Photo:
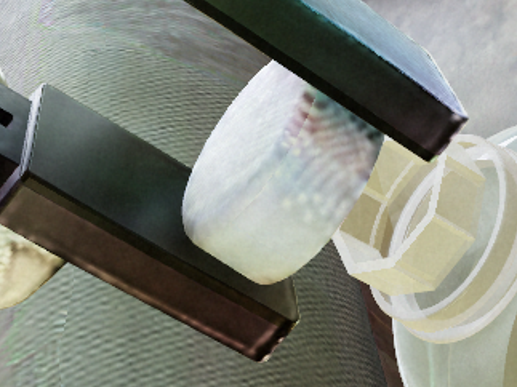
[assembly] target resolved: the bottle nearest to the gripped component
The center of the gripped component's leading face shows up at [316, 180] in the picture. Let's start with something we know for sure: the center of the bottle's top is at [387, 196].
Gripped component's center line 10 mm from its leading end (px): [250, 137]
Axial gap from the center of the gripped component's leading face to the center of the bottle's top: 14 mm
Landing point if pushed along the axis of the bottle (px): [399, 226]

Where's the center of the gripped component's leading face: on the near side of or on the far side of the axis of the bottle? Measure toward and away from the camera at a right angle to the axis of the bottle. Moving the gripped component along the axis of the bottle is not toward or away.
Near side

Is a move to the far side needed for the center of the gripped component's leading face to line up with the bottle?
Yes

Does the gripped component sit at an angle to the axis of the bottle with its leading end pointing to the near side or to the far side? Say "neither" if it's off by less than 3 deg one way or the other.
Near side

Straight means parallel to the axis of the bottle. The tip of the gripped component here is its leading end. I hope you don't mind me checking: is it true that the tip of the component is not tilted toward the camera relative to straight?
No

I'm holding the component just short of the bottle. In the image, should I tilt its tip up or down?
Up

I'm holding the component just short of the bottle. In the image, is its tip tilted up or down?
Down
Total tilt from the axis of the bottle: 9.6 deg
